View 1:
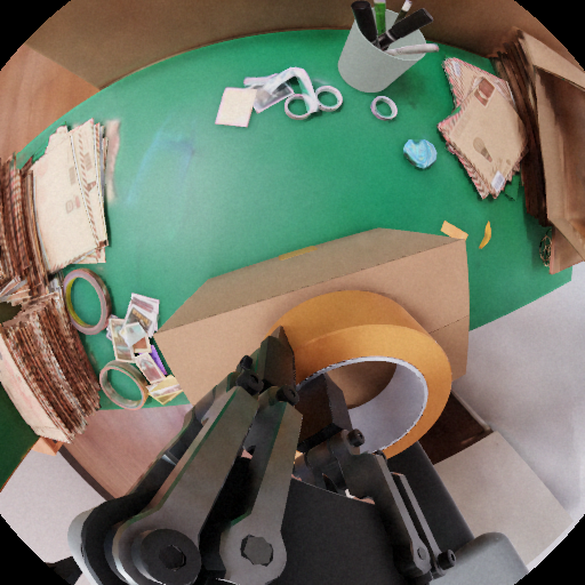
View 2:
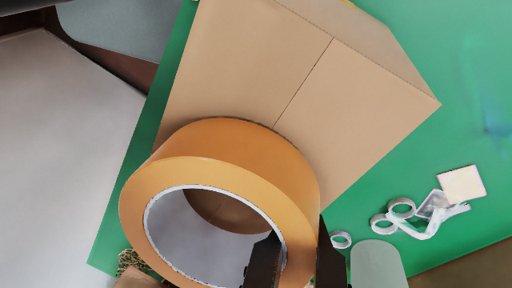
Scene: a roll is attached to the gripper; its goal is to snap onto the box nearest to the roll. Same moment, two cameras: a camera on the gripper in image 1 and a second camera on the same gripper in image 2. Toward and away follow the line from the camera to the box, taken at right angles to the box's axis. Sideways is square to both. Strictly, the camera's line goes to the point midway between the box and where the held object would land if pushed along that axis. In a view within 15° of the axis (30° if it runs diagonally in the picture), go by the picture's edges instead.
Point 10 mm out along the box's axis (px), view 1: [343, 375]
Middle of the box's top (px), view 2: [235, 183]
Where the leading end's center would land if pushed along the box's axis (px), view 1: [339, 364]
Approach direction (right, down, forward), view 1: [-0.08, -0.28, 0.96]
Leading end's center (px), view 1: [342, 371]
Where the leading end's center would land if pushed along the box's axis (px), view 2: [237, 184]
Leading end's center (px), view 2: [234, 193]
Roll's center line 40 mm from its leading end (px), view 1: [355, 416]
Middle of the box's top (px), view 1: [339, 367]
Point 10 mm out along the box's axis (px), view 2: [230, 193]
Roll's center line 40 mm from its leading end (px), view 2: [213, 241]

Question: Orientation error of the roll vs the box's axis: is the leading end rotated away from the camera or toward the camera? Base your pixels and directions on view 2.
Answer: Away
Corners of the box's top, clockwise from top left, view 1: [151, 334], [465, 238], [466, 374], [225, 454]

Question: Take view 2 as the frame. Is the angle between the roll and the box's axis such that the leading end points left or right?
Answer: Right
